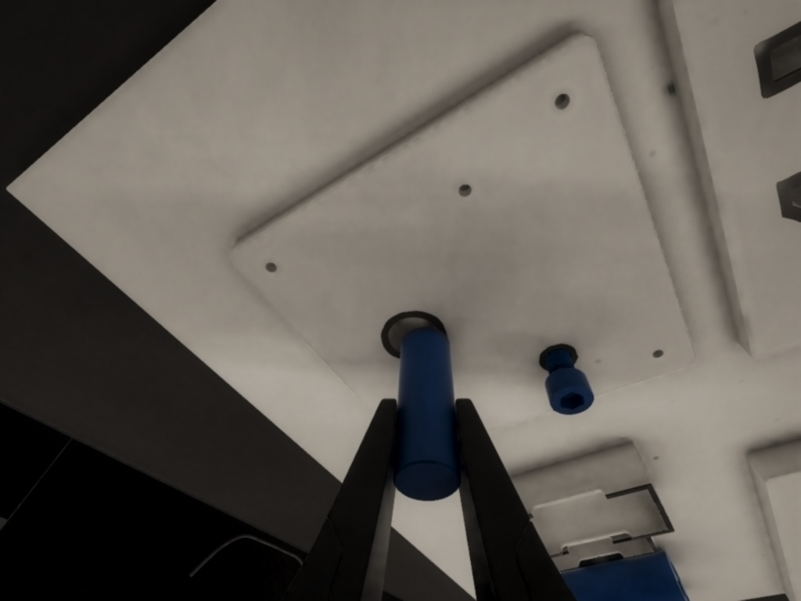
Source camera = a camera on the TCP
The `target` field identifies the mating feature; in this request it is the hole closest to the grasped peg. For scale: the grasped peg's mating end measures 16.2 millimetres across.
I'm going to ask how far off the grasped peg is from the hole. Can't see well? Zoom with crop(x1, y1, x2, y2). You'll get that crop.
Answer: crop(290, 270, 510, 490)
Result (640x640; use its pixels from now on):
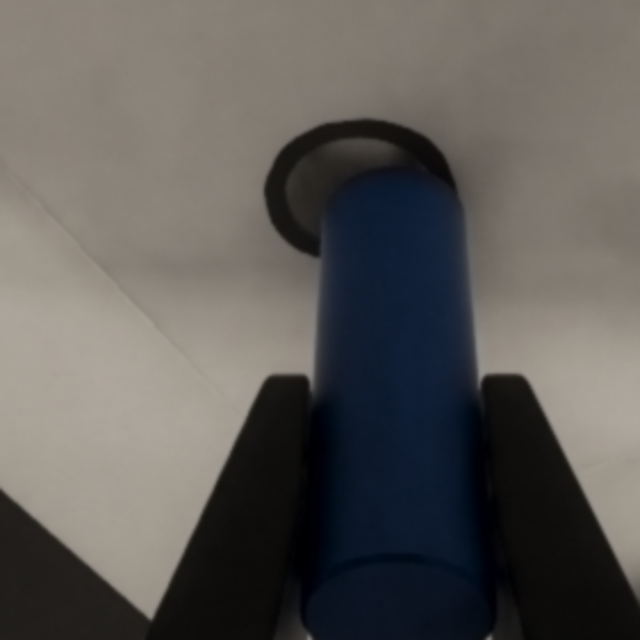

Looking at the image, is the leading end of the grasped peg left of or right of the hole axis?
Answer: right

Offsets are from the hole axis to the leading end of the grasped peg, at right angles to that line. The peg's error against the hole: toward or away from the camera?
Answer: Away
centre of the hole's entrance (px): [360, 197]
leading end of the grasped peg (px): [393, 219]
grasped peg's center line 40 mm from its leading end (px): [396, 515]
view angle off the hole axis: 40 degrees
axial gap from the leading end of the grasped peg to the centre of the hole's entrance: 1.9 mm
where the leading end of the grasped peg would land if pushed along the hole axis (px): [393, 208]
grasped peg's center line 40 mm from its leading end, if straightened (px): [393, 520]
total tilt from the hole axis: 1 degree
